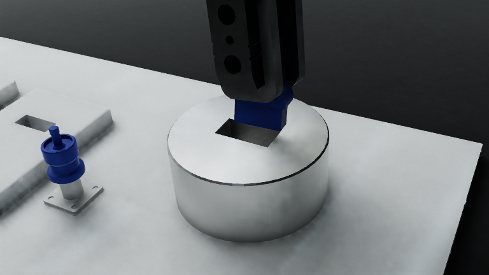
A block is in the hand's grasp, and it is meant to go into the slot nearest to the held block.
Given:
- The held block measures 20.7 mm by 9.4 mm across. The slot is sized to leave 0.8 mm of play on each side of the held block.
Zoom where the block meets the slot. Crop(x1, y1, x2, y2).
crop(150, 60, 330, 240)
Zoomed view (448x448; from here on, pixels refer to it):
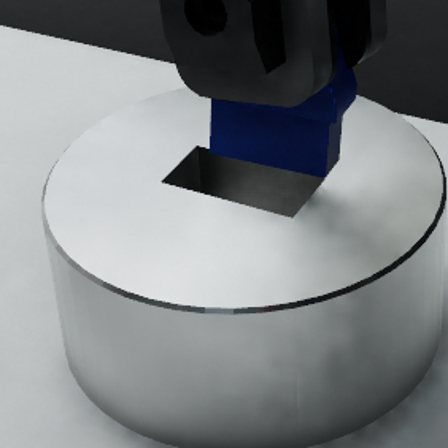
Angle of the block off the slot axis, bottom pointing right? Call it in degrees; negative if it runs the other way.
-5
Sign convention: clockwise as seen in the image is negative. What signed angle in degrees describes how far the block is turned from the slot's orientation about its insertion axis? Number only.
7
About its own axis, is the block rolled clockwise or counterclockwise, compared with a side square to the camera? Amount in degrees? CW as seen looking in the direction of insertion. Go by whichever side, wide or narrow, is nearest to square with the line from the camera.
clockwise, 19°
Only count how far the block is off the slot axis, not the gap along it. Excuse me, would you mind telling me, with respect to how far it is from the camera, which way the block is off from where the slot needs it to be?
Too near the camera
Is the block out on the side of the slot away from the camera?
No
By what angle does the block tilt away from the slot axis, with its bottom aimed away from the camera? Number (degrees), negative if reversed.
-6
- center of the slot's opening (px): (242, 180)
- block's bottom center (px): (274, 156)
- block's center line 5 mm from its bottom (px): (275, 125)
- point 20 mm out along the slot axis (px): (235, 64)
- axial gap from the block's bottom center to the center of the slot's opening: 4.9 mm
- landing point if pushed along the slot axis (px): (275, 183)
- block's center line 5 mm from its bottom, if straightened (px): (272, 127)
